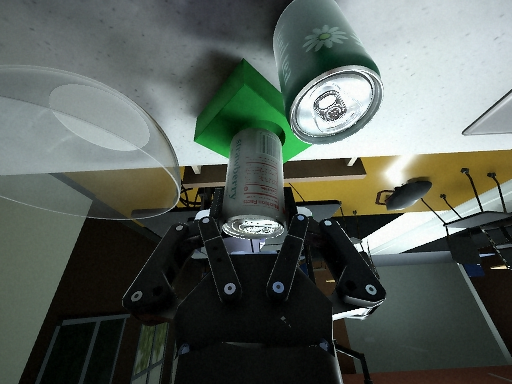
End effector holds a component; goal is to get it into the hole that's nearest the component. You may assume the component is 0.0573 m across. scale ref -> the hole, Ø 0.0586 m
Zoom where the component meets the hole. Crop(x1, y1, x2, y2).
crop(160, 50, 370, 260)
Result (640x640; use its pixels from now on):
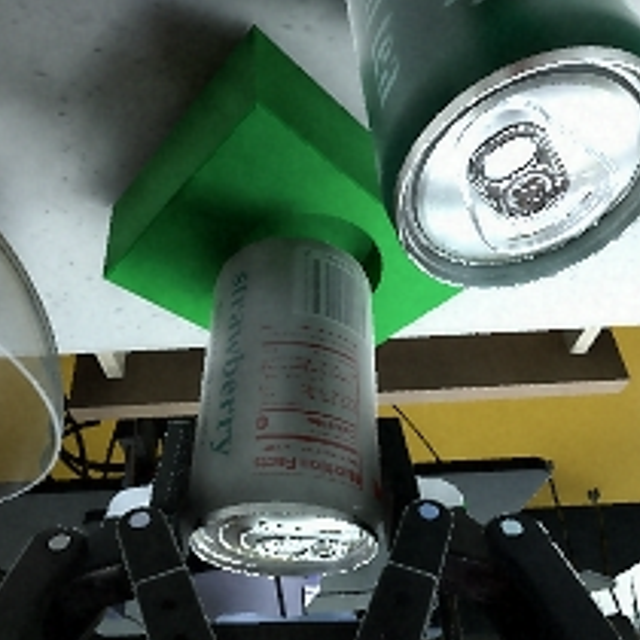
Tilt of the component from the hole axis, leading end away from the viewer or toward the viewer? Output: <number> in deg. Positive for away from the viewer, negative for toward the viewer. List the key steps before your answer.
If it were straight, the component would be seen about 46° from end-on
It's seen about 45° from end-on
Its tail end leans 46 - 45 = 1° toward the viewer, so its leading end points away from the viewer
Answer: 1
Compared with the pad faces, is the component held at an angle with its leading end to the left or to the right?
right
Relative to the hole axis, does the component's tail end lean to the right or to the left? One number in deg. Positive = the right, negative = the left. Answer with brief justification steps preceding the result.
Leading end at [293, 281]
50 mm back along its center line: [289, 391]
If it were straight, that would be at [300, 393]
The difference has a component of 11.0 px to the left
At about 3.0 px/mm, that's 11.0 / 3.0 = 3.7 mm
Its tail end leans asin(3.7 / 50) = 4° that way, so its leading end points to the right
Answer: -4
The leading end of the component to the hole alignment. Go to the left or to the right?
right
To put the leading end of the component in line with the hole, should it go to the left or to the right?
right
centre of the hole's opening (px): [305, 276]
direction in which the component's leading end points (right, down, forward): [0.03, -0.86, 0.51]
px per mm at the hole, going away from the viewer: 1.9
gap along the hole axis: 3.6 mm
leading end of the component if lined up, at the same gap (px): [305, 283]
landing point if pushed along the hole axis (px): [292, 274]
